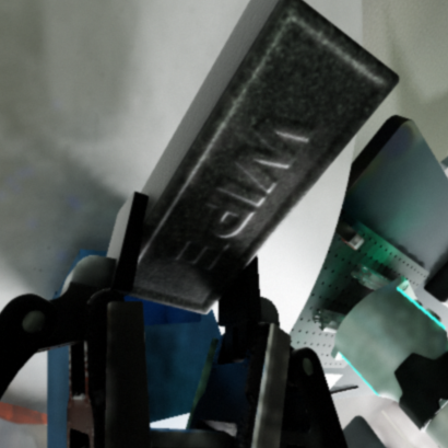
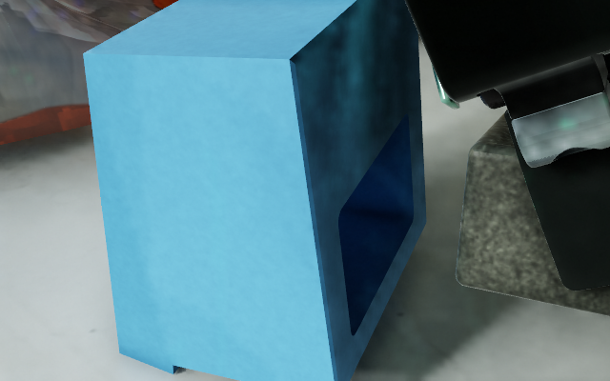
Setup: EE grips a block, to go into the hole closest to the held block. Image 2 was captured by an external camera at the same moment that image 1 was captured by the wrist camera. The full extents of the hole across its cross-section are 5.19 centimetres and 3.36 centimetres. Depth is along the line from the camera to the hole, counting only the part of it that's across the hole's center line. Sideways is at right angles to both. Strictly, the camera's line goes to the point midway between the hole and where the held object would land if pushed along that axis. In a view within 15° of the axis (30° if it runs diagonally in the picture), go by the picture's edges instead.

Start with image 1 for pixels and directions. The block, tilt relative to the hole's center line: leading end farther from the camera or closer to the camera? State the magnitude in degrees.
3° closer
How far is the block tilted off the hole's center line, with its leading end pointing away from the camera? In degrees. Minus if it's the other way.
-3
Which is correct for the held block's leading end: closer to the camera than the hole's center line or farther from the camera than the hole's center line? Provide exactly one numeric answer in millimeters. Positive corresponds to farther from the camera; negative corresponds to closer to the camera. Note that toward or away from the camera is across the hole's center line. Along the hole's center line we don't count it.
-11
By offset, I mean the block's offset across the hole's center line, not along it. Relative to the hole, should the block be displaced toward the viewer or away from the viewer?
Away from the viewer
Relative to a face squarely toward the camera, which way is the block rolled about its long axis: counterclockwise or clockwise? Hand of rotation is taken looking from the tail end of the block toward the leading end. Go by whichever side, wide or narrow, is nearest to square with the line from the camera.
counterclockwise
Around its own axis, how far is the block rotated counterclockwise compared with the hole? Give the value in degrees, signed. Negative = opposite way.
-14
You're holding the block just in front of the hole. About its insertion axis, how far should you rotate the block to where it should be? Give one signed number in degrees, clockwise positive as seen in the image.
-14°
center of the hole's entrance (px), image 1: [154, 293]
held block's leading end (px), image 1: [158, 276]
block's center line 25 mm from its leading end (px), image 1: [183, 240]
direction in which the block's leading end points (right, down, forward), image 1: [-0.50, 0.79, 0.35]
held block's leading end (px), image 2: [483, 185]
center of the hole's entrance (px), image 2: [382, 217]
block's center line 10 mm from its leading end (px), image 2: [526, 192]
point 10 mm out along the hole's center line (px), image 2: [422, 222]
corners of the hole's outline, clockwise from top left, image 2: [408, 110], [414, 219], [351, 340], [337, 215]
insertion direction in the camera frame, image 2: [-0.91, -0.10, 0.40]
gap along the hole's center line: 22 mm
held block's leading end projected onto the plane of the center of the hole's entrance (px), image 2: [393, 177]
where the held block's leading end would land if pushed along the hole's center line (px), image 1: [139, 303]
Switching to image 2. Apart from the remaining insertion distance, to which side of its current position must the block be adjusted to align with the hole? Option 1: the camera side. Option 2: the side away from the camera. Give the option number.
1
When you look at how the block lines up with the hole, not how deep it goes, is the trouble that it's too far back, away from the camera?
Yes
